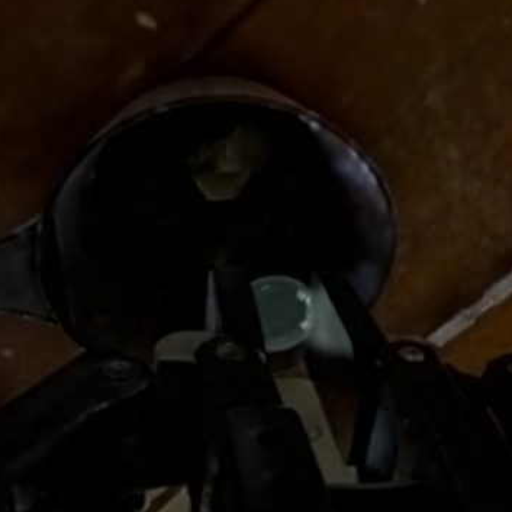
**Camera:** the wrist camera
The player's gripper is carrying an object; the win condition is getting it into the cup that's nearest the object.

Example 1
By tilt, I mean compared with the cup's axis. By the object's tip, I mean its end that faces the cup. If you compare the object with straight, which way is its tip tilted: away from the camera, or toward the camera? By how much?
Toward the camera, 4 degrees

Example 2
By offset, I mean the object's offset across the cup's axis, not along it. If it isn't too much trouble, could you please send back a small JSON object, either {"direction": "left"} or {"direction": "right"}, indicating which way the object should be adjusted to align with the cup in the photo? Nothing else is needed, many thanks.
{"direction": "left"}

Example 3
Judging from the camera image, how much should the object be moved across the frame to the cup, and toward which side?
10.5 mm toward the left

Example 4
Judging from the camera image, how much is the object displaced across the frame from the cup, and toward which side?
10.5 mm toward the right

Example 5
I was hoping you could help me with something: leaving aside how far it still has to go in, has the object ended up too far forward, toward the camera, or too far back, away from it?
forward
